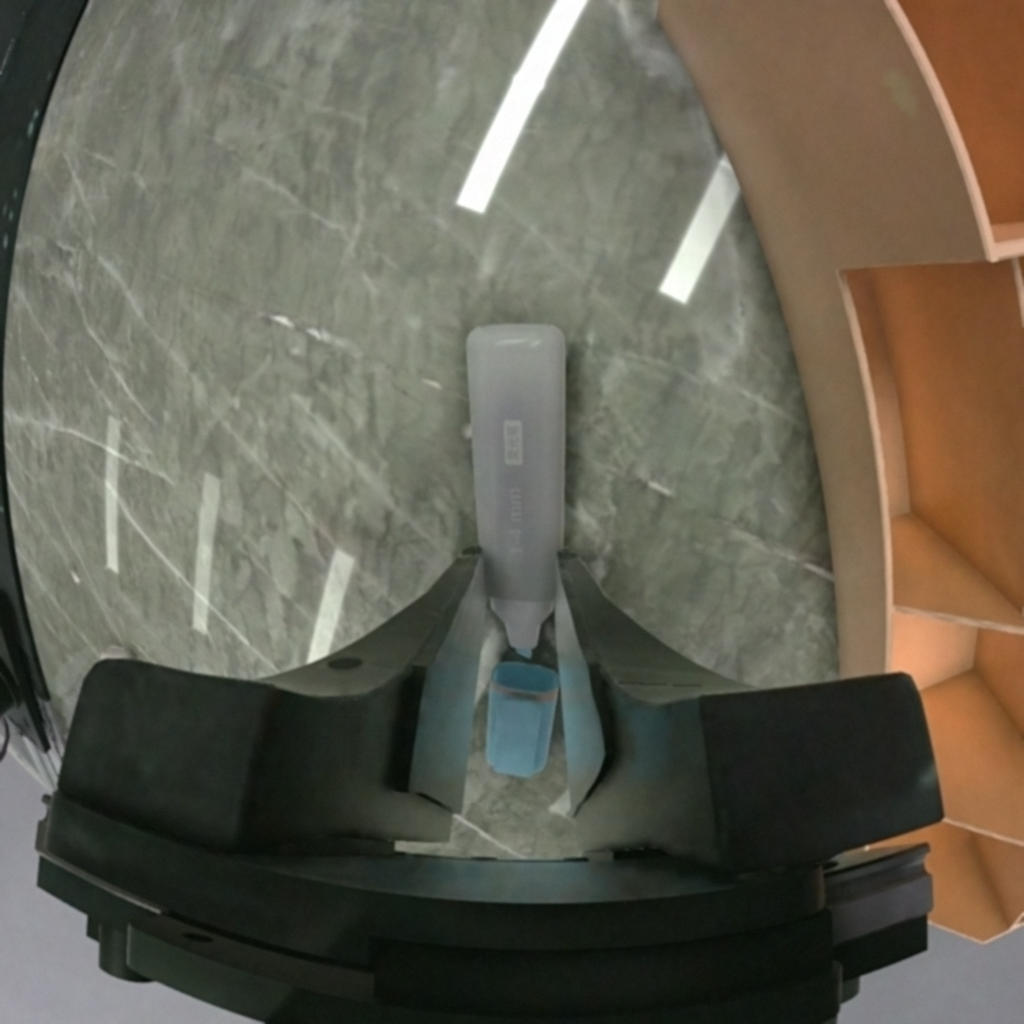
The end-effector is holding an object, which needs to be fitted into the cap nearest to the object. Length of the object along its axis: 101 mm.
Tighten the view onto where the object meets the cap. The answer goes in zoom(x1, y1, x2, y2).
zoom(430, 540, 600, 710)
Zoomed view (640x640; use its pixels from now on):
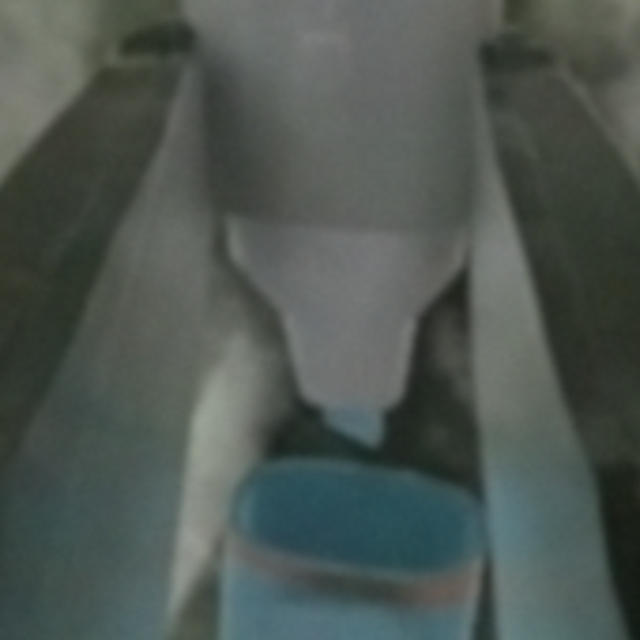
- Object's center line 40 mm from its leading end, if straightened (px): [404, 22]
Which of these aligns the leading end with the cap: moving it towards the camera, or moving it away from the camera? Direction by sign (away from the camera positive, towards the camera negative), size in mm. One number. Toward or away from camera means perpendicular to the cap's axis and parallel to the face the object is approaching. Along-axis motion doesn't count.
2.4
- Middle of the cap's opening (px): [358, 517]
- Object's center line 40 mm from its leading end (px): [355, 41]
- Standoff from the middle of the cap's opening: 11.2 mm
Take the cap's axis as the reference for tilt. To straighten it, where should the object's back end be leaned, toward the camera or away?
It should be leaned away from the camera.
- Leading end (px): [363, 437]
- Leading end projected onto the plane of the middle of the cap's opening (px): [353, 534]
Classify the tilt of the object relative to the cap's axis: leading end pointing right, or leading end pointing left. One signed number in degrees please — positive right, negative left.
5
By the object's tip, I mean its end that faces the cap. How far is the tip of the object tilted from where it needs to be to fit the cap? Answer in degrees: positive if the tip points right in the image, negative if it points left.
+5°
